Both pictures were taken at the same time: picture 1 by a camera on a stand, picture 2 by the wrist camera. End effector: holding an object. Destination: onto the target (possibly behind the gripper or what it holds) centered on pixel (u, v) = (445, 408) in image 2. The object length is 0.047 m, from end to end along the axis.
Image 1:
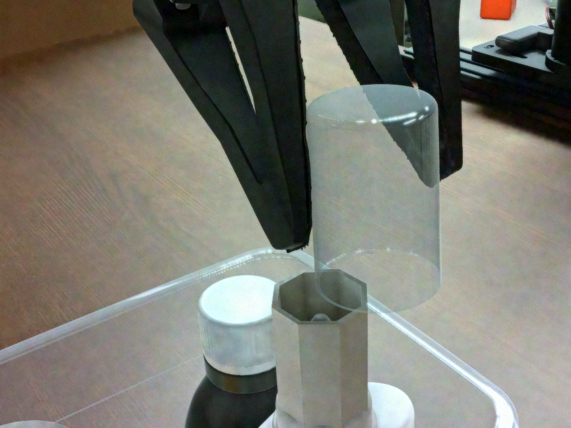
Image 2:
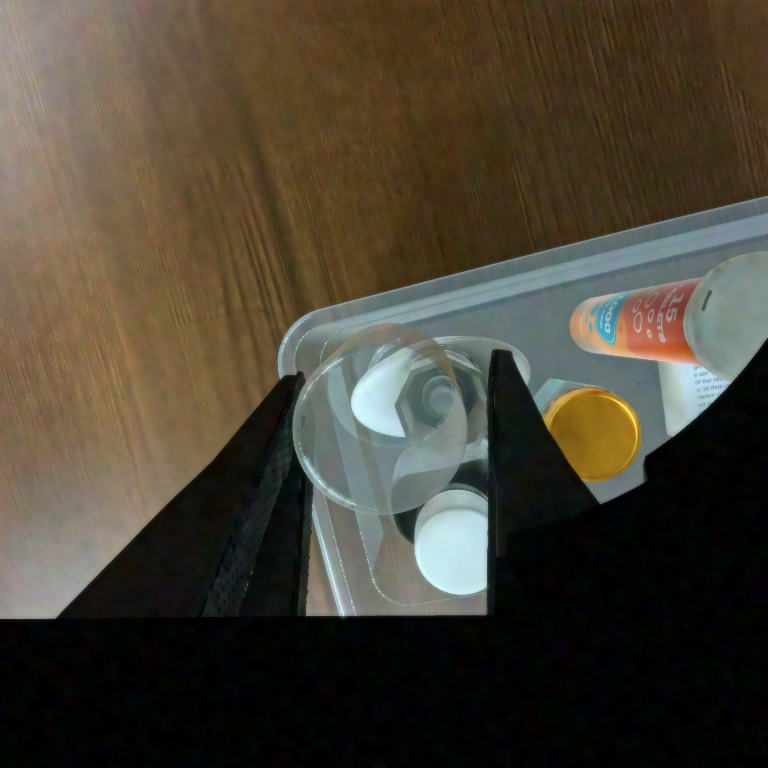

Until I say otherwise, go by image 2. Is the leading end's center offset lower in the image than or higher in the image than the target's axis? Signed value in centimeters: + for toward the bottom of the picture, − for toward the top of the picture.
-0.59

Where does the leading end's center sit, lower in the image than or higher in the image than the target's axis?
Higher

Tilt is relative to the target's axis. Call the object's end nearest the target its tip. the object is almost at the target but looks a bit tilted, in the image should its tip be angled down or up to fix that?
its tip should be angled down.

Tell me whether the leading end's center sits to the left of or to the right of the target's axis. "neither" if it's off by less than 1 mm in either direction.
Left

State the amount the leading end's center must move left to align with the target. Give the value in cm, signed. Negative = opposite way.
-1.36
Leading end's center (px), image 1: [377, 279]
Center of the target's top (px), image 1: [319, 295]
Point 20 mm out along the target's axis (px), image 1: [317, 228]
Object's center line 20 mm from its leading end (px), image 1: [375, 208]
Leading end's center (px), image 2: [391, 386]
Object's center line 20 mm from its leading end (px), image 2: [386, 402]
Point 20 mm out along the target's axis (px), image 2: [448, 420]
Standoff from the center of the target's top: 0.46 cm
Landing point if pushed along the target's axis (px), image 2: [392, 385]
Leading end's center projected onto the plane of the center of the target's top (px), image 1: [377, 293]
